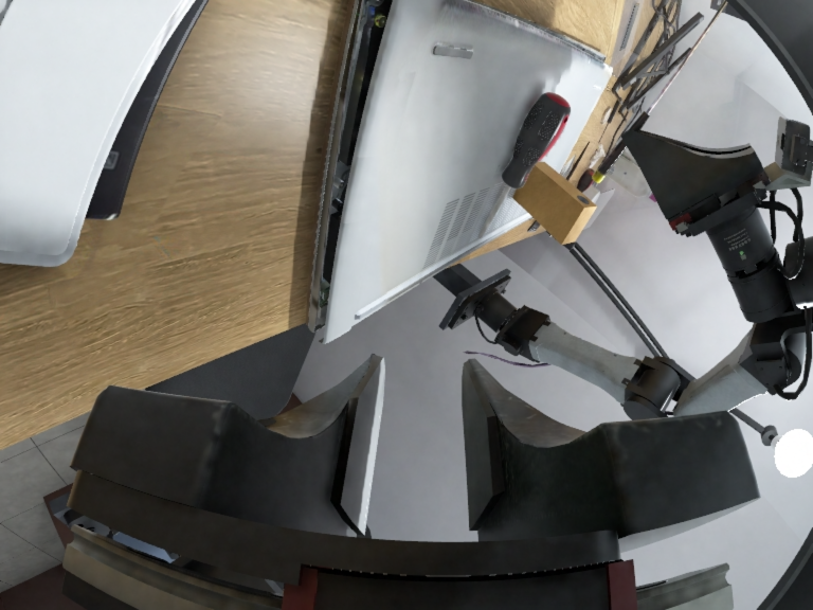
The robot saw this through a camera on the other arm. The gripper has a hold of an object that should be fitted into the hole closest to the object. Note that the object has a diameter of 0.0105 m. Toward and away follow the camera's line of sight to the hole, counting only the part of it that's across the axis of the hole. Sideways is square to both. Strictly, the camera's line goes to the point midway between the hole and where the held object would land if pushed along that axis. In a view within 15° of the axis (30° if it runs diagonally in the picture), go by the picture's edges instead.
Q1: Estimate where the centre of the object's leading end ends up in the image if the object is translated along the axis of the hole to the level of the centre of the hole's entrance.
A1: [584, 199]
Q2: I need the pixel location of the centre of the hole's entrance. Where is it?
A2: [583, 199]
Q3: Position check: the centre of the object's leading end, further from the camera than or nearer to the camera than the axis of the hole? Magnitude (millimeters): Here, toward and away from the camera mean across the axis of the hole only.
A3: Hard to tell from this view: somewhere between 4 mm nearer and 9 mm further. A closer look or another angle would help.
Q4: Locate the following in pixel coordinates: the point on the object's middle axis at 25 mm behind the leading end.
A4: [610, 161]
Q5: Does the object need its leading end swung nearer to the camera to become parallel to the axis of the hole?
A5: Yes
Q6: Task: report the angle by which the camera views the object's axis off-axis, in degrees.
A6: 69
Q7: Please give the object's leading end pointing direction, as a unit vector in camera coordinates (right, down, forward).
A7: [-0.30, 0.52, 0.80]
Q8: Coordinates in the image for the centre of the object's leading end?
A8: [595, 180]
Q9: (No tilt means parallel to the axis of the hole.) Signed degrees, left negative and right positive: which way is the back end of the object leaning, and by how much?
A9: +7°
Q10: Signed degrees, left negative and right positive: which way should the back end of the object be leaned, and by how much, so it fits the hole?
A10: -7°
